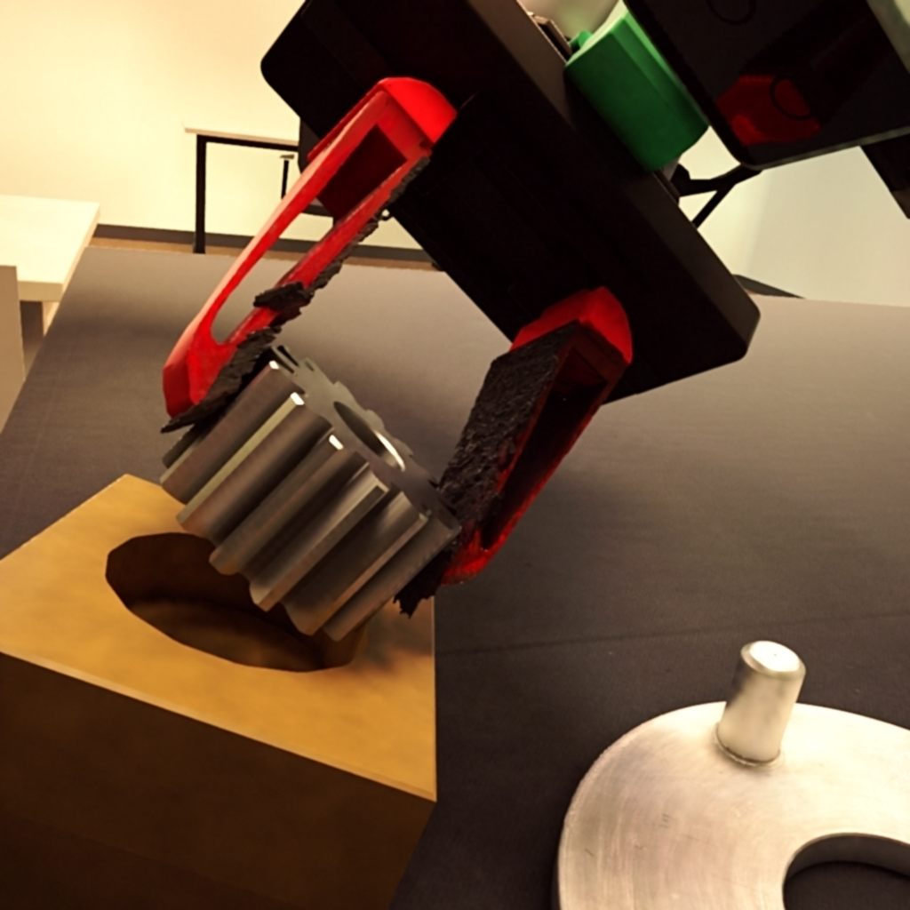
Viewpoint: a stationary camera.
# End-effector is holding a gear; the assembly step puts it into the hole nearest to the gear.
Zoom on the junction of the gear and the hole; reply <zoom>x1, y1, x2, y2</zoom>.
<zoom>0, 330, 550, 880</zoom>
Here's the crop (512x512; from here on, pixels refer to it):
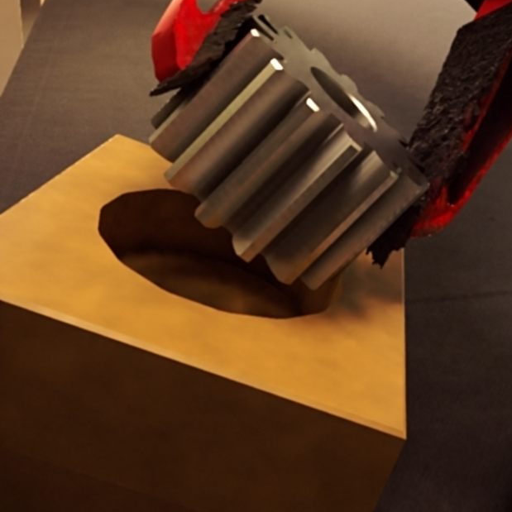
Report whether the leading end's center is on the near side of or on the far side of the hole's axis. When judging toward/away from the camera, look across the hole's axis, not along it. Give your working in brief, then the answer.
Leading end at (245, 198), hole at (226, 247)
Gap along the axis ≈ 8.8 mm
Pushed straight in, it lands at (229, 242)
Its miss has a component of 5.2 px to the far side
Scale that way ≈ 2.39 px/mm
Offset = 5.2 / 2.39 = 2.2 mm
So: far side
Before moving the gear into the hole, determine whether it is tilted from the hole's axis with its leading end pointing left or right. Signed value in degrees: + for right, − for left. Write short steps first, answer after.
Leading end at (245, 198)
20 mm back along its center line: (323, 120)
If it were straight, that would be at (284, 96)
The difference has a component of 44.7 px right
At about 5.82 px/mm, that's 44.7 / 5.82 = 7.7 mm
Its tail end leans asin(7.7 / 20) = 23° that way, so its leading end points left
So: -23
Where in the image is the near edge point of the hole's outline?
(204, 306)
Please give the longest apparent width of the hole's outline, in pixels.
256
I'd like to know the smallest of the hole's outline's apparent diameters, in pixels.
108
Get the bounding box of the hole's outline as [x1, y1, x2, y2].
[97, 189, 342, 318]
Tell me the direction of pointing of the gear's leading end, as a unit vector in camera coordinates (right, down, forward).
[-0.70, 0.70, 0.12]
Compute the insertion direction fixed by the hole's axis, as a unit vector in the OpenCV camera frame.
[-0.38, 0.91, 0.19]
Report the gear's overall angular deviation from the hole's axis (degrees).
23
